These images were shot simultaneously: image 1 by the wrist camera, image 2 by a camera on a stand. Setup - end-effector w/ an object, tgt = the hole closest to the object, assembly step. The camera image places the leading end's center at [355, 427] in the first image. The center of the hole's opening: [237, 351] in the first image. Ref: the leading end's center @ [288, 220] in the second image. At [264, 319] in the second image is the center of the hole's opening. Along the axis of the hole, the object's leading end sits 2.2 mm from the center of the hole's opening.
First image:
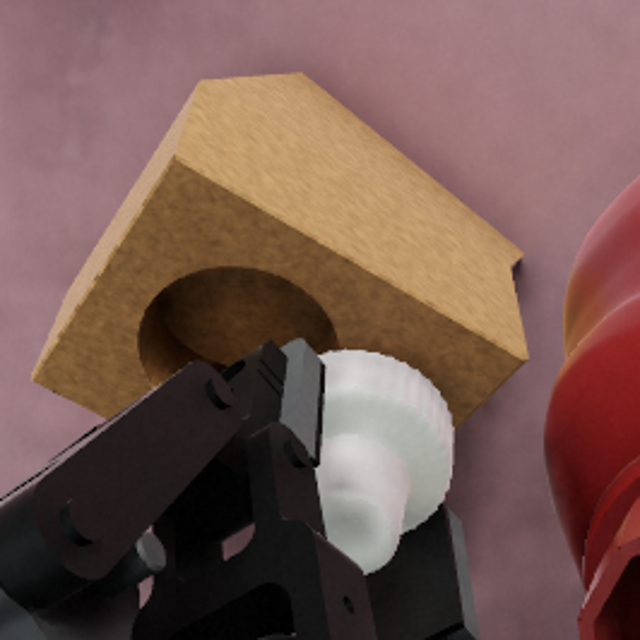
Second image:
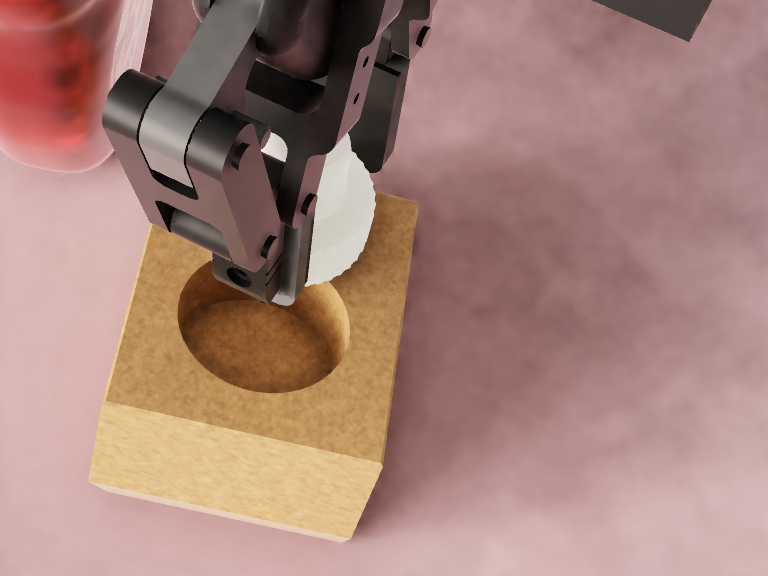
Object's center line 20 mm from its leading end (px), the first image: [348, 490]
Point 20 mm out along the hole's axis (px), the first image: [226, 415]
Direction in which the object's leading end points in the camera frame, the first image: [0.18, -0.49, 0.85]
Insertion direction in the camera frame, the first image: [0.12, -0.55, 0.83]
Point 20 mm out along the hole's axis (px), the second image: [279, 269]
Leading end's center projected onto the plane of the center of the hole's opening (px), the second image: [286, 226]
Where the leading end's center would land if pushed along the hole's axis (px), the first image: [356, 420]

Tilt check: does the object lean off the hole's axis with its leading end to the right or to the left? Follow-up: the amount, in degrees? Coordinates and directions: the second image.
1° right

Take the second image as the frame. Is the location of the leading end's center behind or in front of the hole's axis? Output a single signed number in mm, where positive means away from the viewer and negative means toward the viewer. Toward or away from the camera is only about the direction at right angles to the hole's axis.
29.5

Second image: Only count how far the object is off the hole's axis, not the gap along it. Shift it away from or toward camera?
Toward

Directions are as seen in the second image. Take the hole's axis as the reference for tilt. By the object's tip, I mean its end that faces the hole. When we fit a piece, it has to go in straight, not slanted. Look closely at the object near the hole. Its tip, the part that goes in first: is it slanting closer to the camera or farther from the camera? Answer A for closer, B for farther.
B

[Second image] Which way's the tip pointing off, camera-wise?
Away from the camera.

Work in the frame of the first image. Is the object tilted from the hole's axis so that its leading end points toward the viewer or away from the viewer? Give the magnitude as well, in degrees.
3° away
